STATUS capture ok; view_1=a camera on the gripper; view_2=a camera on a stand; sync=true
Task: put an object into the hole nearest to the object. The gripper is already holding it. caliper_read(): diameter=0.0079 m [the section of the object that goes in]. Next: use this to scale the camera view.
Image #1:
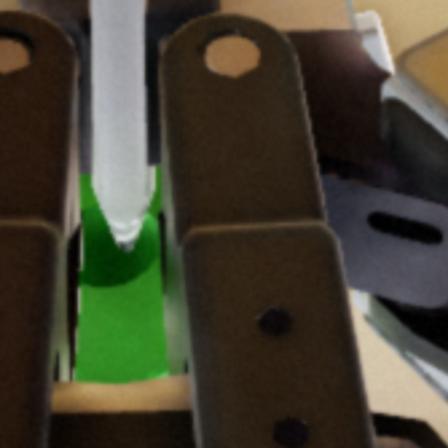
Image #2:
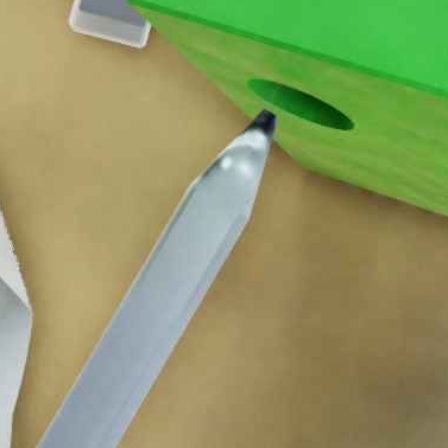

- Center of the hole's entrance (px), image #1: (109, 243)
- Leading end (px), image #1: (126, 245)
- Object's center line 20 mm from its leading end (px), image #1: (122, 140)
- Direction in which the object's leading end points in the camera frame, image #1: [0.01, 0.75, 0.66]
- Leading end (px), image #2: (270, 113)
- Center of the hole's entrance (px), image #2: (300, 104)
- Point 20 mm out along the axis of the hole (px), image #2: (234, 260)
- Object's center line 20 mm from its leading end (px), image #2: (185, 263)
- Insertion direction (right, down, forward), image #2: [0.38, -0.92, 0.10]
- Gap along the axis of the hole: 2.8 mm
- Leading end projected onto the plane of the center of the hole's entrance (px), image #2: (280, 91)
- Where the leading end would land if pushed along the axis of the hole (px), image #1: (129, 257)
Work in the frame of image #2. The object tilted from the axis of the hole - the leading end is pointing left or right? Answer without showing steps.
Right
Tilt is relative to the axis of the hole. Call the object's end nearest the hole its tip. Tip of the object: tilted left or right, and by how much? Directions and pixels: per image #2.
Right by 7°
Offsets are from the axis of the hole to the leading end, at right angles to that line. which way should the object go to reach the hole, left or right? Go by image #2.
right
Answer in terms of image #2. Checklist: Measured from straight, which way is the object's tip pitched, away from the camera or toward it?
The tip is pitched 5° toward the camera.
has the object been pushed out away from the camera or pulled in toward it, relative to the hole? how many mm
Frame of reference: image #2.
pulled in toward the camera, 2.3 mm
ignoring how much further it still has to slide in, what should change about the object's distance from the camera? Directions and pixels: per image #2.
make it farther
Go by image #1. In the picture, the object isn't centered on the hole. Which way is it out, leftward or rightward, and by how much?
Rightward, 2.0 mm
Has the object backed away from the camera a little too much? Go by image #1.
No
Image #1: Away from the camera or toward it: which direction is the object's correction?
Away from the camera.
